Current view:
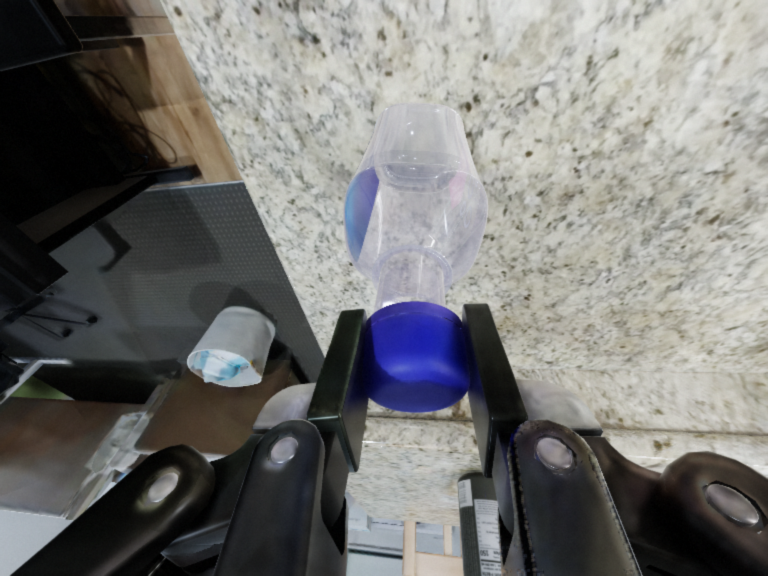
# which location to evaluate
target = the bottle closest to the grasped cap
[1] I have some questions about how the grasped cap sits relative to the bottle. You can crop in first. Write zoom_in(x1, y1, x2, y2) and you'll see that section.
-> zoom_in(330, 250, 520, 440)
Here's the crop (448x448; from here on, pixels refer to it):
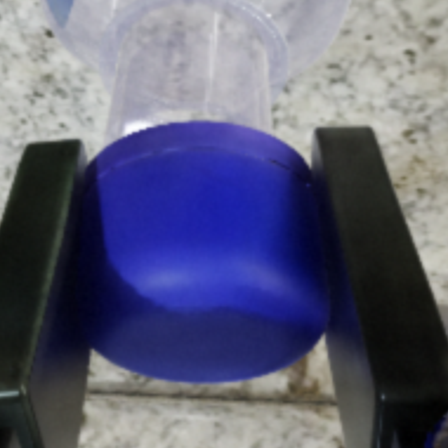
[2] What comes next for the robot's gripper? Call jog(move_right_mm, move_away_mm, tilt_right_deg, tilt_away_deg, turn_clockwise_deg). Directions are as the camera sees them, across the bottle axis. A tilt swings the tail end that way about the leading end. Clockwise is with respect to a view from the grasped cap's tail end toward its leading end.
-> jog(-1.4, 4.9, -4, -4, 0)
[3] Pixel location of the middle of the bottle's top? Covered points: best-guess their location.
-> [186, 161]
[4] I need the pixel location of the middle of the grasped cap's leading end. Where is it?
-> [195, 193]
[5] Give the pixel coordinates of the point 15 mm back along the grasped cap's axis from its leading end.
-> [199, 301]
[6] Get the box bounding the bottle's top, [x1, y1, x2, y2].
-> [102, 100, 274, 213]
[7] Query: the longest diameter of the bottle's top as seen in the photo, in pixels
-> 172
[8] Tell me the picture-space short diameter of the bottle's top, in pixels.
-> 112
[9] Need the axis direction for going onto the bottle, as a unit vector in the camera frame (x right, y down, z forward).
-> [0.10, -0.68, 0.72]
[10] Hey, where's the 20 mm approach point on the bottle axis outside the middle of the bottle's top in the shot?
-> [180, 281]
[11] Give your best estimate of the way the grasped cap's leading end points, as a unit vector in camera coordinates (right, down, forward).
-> [0.04, -0.74, 0.67]
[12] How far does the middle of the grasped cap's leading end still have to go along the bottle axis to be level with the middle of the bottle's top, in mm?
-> 9.7 mm
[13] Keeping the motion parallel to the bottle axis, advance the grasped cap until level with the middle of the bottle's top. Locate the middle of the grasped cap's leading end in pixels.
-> [197, 139]
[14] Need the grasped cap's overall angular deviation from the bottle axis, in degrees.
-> 5
